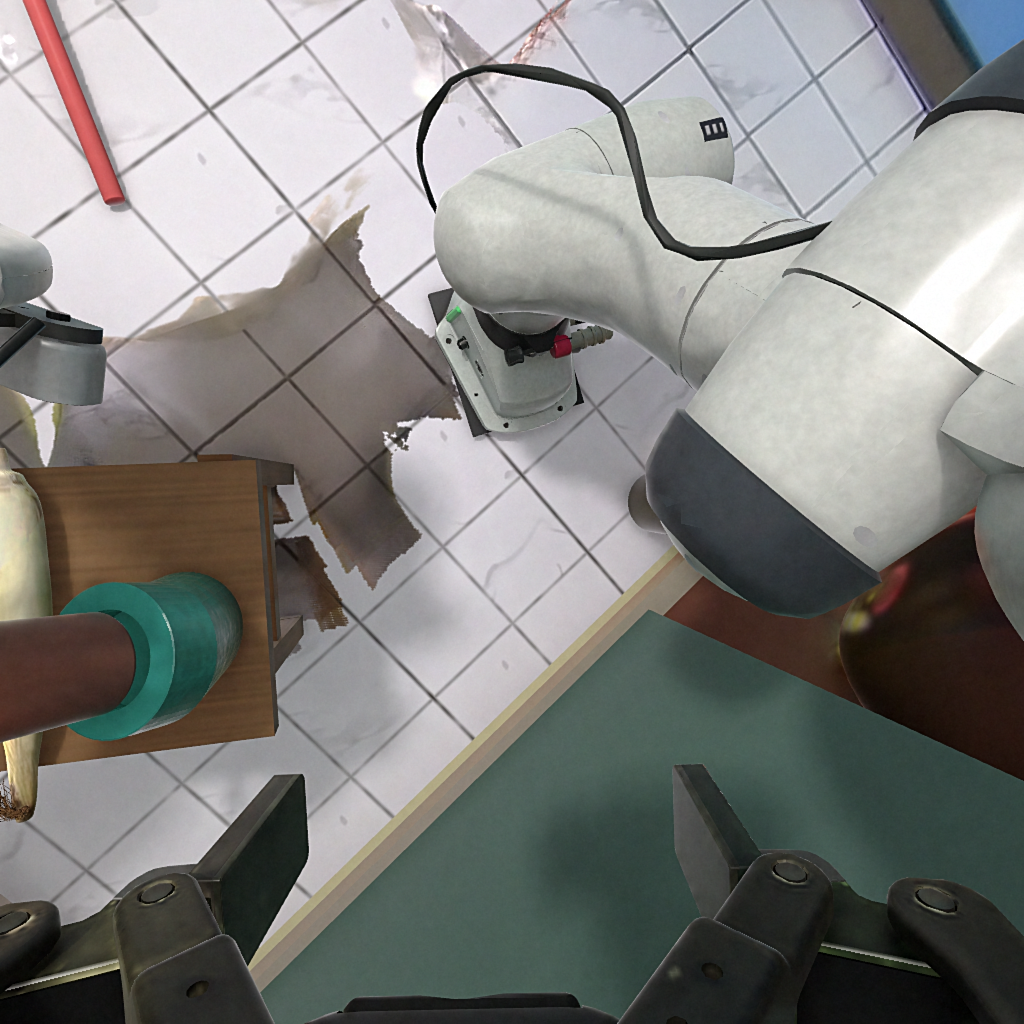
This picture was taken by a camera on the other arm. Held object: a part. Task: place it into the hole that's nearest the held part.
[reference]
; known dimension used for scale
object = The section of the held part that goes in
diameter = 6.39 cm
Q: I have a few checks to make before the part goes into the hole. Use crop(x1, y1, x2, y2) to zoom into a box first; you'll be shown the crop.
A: crop(0, 540, 230, 770)
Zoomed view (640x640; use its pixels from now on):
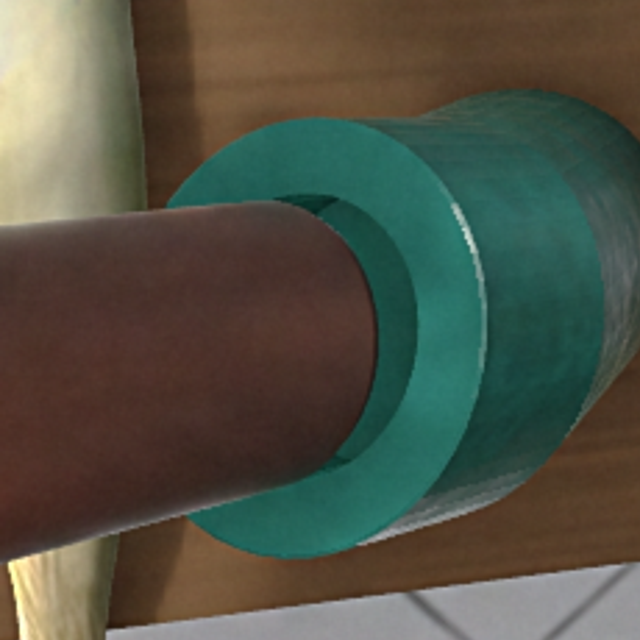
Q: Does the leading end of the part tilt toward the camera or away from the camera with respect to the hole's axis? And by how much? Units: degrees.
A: toward, 5.8°
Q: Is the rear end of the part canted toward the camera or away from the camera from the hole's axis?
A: away
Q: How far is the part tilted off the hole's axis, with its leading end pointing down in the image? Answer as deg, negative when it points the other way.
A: -1.9
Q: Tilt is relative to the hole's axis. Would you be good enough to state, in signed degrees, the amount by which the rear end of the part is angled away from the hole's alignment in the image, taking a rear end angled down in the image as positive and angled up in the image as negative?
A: +1.9°
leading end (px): (276, 341)
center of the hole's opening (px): (297, 335)
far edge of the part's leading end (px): (176, 355)
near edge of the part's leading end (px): (381, 326)
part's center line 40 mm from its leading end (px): (89, 375)
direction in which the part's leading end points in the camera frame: [0.29, 0.07, 0.95]
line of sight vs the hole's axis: 45.5°
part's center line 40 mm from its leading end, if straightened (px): (105, 366)
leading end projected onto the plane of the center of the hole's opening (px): (299, 337)
